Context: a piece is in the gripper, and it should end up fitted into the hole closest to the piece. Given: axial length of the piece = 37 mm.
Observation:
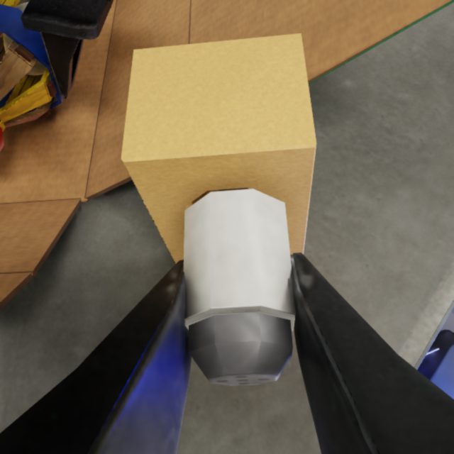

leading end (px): (236, 214)
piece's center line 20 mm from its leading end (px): (239, 296)
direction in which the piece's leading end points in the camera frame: [-0.03, -0.88, 0.47]
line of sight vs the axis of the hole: 60.3°
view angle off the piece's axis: 60.4°
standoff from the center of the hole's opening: 7.4 mm
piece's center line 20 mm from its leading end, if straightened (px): (238, 296)
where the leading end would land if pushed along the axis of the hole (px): (235, 187)

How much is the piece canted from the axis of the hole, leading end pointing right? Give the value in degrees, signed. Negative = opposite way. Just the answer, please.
-0.5

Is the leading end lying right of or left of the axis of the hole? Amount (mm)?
1.1 mm right

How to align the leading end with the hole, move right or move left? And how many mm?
1.1 mm left

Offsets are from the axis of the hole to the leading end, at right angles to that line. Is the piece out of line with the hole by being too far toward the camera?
Yes
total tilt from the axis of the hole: 0.5°
